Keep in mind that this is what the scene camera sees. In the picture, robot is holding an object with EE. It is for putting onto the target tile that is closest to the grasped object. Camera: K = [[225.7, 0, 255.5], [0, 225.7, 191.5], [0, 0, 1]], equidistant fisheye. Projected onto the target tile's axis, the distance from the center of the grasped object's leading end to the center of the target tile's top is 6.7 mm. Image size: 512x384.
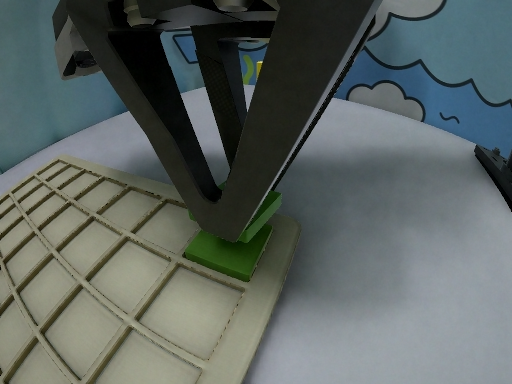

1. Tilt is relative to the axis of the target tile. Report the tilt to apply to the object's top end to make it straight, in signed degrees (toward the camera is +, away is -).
+5°
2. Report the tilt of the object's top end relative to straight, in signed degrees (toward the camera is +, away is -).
-5°
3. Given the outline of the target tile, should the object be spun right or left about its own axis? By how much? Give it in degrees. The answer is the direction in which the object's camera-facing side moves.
Right, 9°
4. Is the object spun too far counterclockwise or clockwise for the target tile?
Clockwise
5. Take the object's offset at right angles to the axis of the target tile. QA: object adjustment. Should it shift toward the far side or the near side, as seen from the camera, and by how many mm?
Near side, 6.8 mm
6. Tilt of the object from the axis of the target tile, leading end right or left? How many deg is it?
Right, 2°
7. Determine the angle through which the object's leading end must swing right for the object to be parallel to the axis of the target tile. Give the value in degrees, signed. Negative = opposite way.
-2
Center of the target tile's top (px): (230, 238)
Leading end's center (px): (236, 212)
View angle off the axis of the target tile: 43°
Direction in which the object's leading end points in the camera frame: [0.02, 0.86, 0.50]
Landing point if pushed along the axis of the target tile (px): (237, 225)
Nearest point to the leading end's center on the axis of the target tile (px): (229, 225)
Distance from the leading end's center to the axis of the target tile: 7.4 mm
